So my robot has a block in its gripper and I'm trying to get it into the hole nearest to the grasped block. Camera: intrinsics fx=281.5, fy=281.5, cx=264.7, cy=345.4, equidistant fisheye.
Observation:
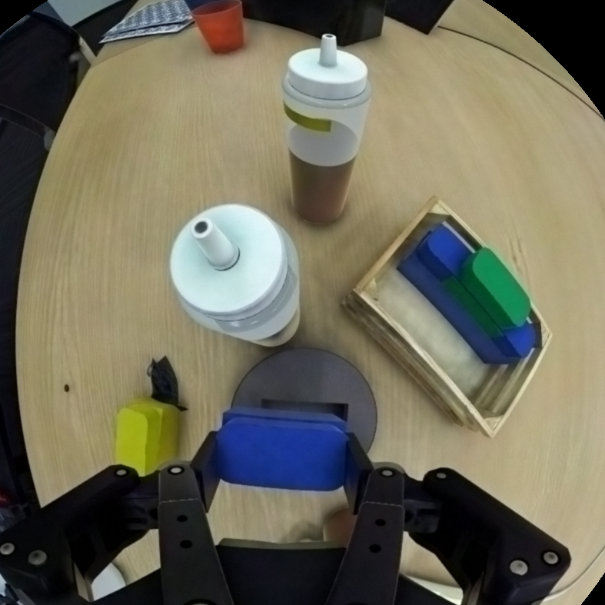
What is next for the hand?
Swing the block's back end 4° left and 5° down in the image, pivoting on its leading end. Shift the block 14.0 mm right. Then slide it straight in.
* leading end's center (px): (282, 434)
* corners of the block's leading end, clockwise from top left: (234, 405), (333, 413), (328, 460), (231, 452)
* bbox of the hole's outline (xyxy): [259, 398, 348, 445]
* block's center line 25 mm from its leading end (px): (282, 442)
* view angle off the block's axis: 11°
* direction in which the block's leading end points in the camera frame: [0.05, 0.13, 0.99]
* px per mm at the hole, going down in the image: 1.3

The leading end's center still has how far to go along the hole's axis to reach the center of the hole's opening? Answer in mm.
Hard to tell from nearly end-on: roughly 21 to 43 mm. A look from the side would help.
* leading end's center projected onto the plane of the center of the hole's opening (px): (284, 423)
